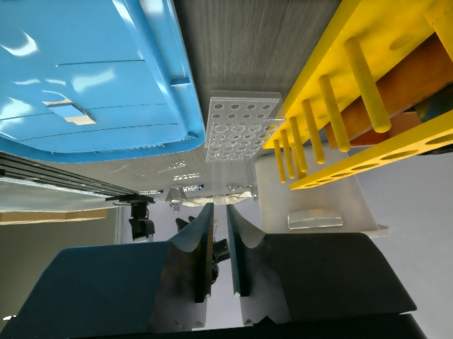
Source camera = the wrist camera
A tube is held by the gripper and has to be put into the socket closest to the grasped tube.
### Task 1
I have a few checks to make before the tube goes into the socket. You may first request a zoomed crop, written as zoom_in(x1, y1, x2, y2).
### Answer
zoom_in(170, 100, 270, 200)
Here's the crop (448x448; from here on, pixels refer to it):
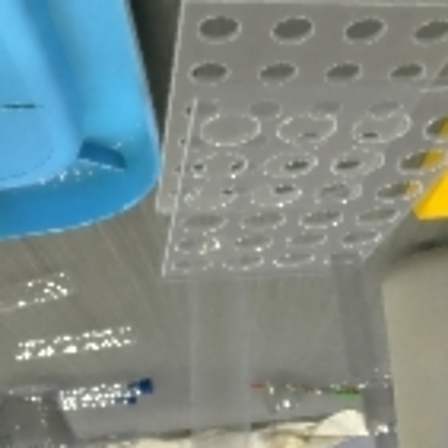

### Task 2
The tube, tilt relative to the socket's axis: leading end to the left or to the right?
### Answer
Right

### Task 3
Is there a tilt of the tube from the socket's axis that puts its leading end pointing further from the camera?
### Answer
Yes

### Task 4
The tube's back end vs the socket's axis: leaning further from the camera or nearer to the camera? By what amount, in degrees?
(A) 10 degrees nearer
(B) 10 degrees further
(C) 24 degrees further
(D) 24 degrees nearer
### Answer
A

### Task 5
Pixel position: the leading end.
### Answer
(214, 237)

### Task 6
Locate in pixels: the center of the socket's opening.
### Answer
(230, 130)

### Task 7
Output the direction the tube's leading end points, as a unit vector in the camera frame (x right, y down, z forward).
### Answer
[-0.05, -0.90, 0.43]

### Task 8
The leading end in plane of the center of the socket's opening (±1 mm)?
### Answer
No

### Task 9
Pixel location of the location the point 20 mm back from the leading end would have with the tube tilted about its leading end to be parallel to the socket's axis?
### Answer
(223, 323)

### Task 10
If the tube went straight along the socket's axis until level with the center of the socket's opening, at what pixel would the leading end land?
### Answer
(203, 134)

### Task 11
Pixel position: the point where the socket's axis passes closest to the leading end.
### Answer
(242, 234)
